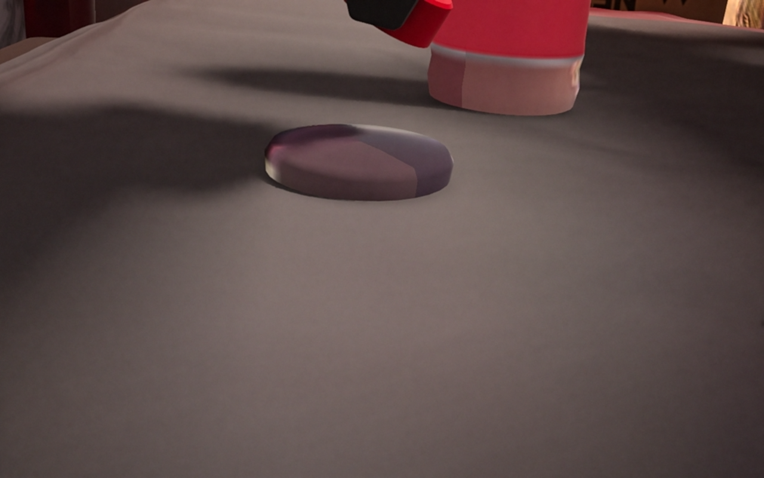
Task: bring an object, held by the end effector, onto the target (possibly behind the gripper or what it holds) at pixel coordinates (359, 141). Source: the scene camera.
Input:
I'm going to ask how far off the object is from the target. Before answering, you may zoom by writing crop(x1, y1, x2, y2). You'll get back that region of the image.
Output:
crop(180, 0, 520, 340)
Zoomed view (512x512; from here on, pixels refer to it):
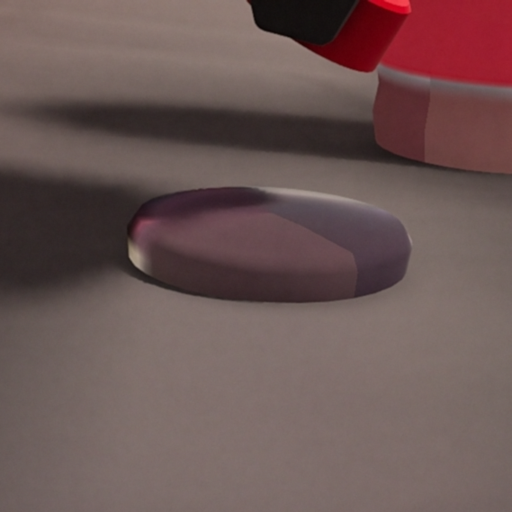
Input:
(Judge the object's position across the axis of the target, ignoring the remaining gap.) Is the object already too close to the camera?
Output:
No
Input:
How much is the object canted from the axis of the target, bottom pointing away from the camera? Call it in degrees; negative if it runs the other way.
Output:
8
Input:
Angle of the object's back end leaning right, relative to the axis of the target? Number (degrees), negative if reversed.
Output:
26
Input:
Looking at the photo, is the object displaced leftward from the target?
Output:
No
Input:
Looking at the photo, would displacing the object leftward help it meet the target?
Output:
Yes
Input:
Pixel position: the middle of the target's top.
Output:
(270, 213)
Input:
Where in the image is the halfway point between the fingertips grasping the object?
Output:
(315, 29)
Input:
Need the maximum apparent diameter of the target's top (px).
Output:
266
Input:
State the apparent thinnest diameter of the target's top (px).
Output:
66
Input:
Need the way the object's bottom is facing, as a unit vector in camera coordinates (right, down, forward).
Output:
[-0.50, 0.75, 0.43]
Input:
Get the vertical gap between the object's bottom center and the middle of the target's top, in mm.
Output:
33.4
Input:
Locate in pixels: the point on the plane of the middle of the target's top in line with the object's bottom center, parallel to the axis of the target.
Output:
(298, 196)
